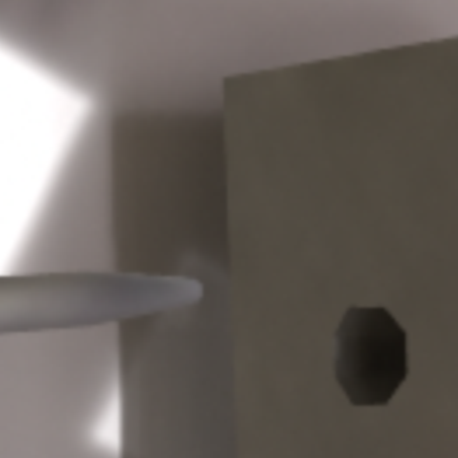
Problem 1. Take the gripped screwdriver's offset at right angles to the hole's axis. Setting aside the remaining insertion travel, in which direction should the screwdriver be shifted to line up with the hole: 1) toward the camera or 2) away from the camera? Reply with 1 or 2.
1
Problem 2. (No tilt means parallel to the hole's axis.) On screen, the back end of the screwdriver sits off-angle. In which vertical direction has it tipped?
Down
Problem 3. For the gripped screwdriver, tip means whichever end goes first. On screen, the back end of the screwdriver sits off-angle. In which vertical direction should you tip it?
Up
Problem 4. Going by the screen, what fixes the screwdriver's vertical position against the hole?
Bring it lower
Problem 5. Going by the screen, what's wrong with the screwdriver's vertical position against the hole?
It's high
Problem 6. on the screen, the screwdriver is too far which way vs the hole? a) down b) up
b
